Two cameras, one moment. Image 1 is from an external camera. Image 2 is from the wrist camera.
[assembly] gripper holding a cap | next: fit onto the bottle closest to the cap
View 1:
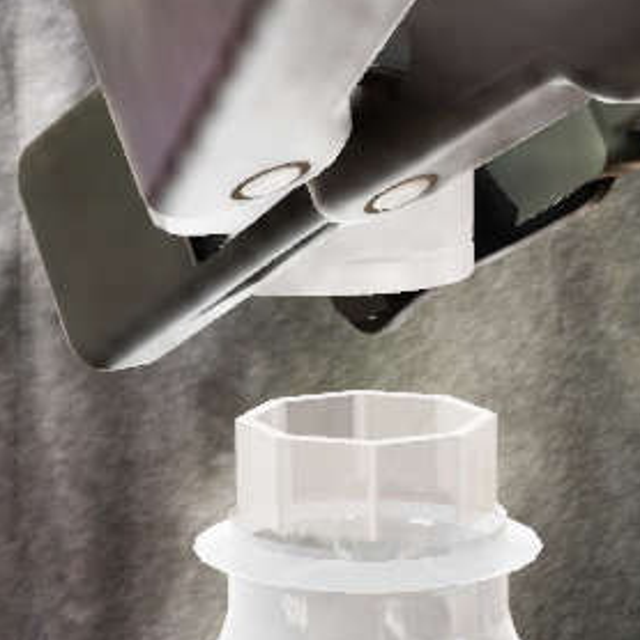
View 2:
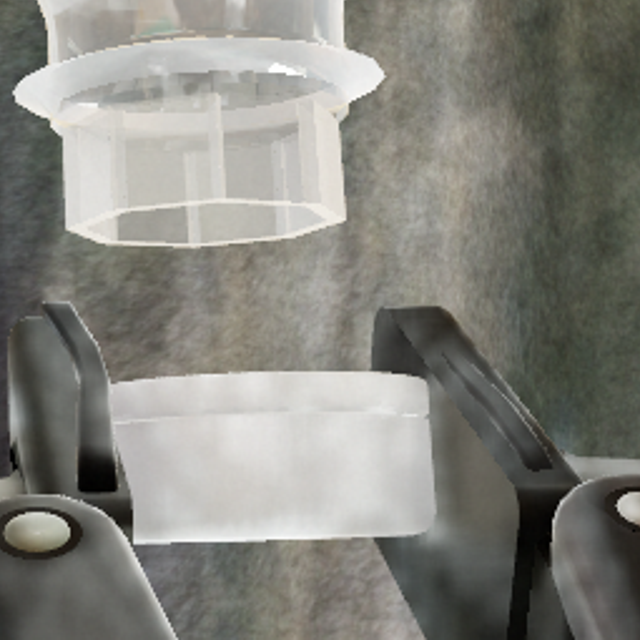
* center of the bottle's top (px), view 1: (365, 415)
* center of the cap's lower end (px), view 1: (312, 271)
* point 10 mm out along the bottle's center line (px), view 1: (364, 306)
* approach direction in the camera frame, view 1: [0.01, 0.99, 0.12]
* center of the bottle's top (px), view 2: (207, 225)
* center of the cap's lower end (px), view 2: (252, 387)
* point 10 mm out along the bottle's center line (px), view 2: (214, 345)
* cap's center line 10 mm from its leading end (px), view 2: (259, 511)
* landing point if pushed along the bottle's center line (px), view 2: (242, 230)
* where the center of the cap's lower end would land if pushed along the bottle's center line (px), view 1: (314, 417)
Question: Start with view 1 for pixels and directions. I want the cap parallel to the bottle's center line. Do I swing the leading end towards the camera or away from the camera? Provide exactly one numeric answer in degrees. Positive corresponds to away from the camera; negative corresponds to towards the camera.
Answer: 0.6
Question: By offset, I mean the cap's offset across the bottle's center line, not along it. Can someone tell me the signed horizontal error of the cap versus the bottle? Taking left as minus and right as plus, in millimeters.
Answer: -4.6 mm
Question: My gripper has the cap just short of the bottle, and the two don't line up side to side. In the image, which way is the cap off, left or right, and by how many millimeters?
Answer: Left, 4.6 mm
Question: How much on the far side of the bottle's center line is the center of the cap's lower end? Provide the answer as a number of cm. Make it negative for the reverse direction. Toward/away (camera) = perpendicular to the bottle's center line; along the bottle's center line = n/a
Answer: -0.03
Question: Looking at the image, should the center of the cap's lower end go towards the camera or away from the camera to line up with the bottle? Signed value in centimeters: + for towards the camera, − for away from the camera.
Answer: -0.03
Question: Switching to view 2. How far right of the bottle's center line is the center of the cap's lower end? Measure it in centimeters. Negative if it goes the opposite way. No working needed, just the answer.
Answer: 0.29
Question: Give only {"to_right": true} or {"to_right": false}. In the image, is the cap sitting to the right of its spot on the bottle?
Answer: {"to_right": true}
